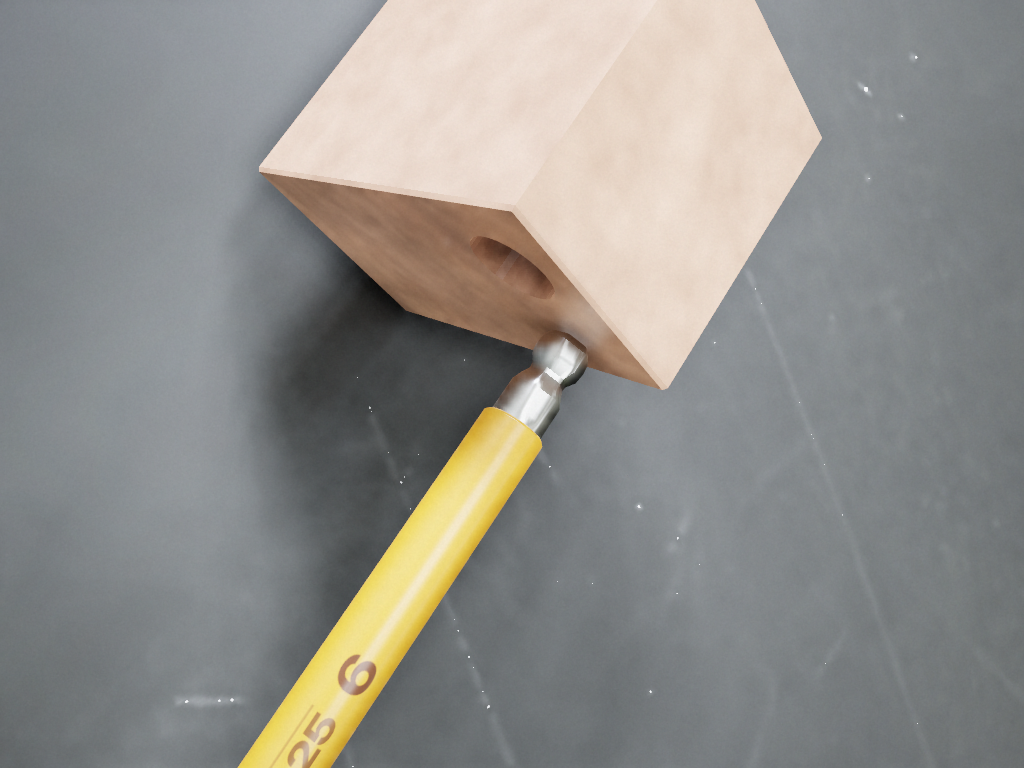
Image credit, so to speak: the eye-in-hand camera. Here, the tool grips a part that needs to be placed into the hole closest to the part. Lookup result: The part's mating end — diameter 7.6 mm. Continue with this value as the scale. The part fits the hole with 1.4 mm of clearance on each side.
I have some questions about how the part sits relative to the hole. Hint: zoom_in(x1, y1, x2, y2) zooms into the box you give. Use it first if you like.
zoom_in(380, 190, 760, 570)
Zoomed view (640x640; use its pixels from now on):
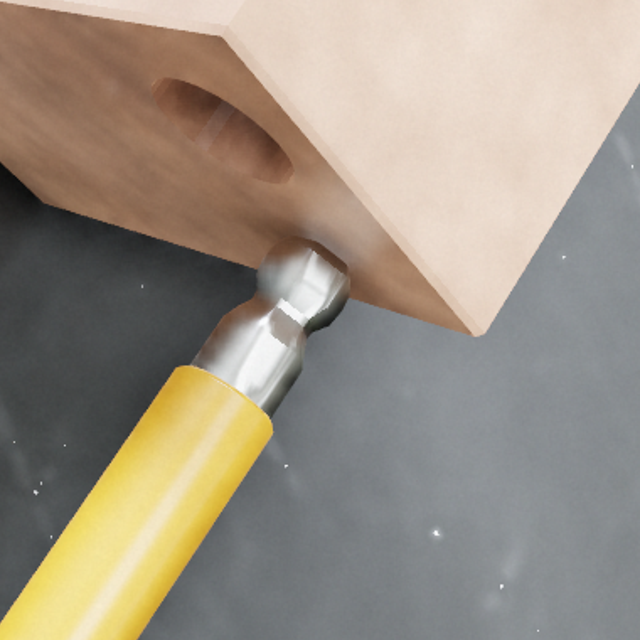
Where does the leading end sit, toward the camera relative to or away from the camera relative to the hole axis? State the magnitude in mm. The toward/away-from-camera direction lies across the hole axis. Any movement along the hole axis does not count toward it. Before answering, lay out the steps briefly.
Leading end at x=321, y=256, hole at x=222, y=132
Gap along the axis ≈ 0.7 mm
Pushed straight in, it lands at x=327, y=248
Its miss has a component of 38.5 px away from the camera
Scale that way ≈ 4.68 px/mm
Offset = 38.5 / 4.68 = 8.2 mm
Final answer: Away, 8.2 mm
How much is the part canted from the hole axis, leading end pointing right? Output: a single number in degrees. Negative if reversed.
1
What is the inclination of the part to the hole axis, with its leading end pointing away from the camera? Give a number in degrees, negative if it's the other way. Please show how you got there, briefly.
Leading end at x=321, y=256
20 mm back along its center line: x=154, y=503
If it were straight, that would be at x=158, y=507
The difference has a component of 1.4 px toward the camera
At about 1.81 px/mm, that's 1.4 / 1.81 = 0.8 mm
Its rear end leans asin(0.8 / 20) = 2° that way, so its leading end points away from the camera
Final answer: 2
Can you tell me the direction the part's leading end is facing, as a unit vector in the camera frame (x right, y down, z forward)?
[0.55, -0.80, 0.25]
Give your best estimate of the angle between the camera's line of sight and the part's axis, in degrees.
71°
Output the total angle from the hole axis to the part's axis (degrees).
2°
